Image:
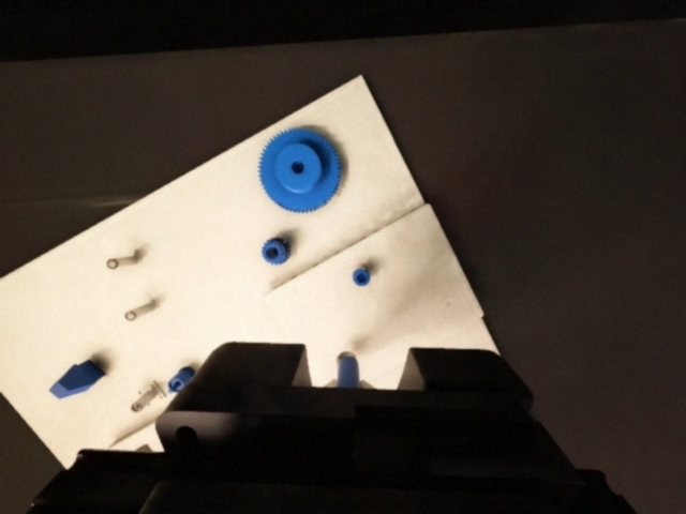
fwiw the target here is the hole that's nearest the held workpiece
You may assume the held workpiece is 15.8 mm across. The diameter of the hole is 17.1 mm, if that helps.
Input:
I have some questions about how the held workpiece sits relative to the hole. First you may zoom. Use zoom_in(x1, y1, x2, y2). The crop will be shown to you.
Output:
zoom_in(290, 320, 400, 430)
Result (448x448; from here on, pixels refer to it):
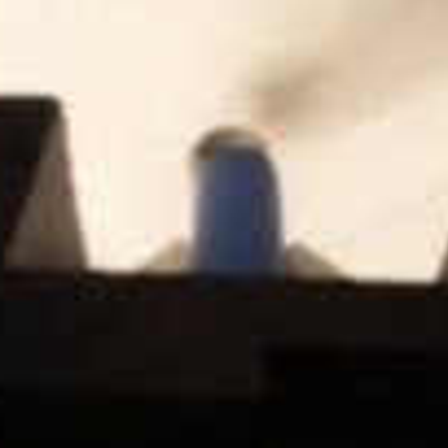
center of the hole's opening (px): (231, 166)
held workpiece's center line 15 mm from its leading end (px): (237, 235)
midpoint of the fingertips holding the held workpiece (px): (233, 265)
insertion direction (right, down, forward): [-0.06, -0.11, 0.99]
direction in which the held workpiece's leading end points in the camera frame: [0.02, -0.11, 0.99]
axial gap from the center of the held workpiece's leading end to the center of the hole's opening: 14.3 mm
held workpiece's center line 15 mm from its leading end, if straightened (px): (244, 235)
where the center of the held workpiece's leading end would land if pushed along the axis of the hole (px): (231, 143)

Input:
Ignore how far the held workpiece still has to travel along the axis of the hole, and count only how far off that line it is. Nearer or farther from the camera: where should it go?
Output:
farther

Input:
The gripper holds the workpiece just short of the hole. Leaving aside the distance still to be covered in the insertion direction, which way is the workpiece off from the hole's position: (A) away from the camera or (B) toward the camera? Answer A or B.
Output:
B
